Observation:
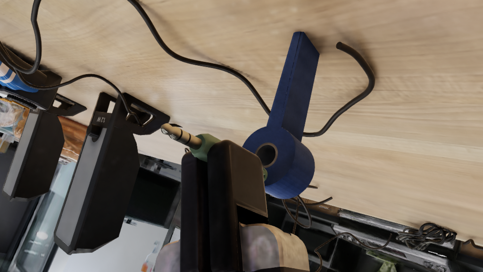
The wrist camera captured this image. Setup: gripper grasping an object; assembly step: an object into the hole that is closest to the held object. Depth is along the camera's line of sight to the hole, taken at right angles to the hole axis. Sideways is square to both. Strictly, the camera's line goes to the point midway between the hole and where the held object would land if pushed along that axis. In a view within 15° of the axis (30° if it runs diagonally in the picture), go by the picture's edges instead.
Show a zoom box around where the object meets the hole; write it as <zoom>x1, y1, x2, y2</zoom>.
<zoom>210, 130, 330, 250</zoom>
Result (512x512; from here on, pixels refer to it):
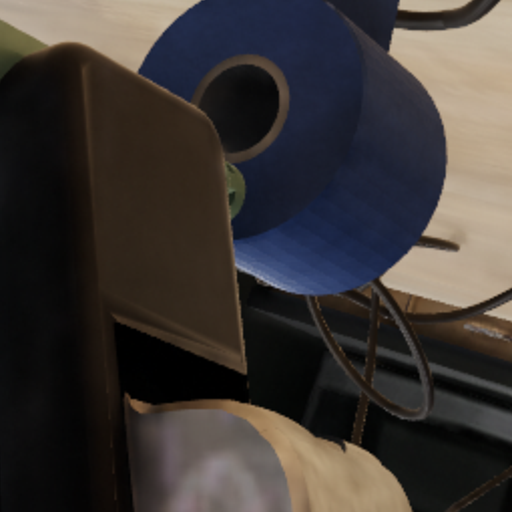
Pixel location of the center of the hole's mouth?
(238,108)
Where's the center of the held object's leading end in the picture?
(217,194)
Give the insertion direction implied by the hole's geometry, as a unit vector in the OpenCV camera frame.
[0.53, 0.37, 0.77]
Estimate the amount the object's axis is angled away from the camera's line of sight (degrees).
34.5 degrees
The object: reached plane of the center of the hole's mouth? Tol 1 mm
no
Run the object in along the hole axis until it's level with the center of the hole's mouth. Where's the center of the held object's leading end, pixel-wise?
(235,205)
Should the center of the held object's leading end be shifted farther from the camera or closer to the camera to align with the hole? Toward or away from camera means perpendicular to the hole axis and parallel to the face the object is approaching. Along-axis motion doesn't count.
farther
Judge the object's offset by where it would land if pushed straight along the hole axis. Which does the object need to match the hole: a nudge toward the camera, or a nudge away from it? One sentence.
It needs a nudge away from the camera.
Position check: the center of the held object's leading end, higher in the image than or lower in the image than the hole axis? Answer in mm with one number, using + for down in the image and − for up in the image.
+7.3
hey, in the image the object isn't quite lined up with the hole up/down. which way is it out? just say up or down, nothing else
down
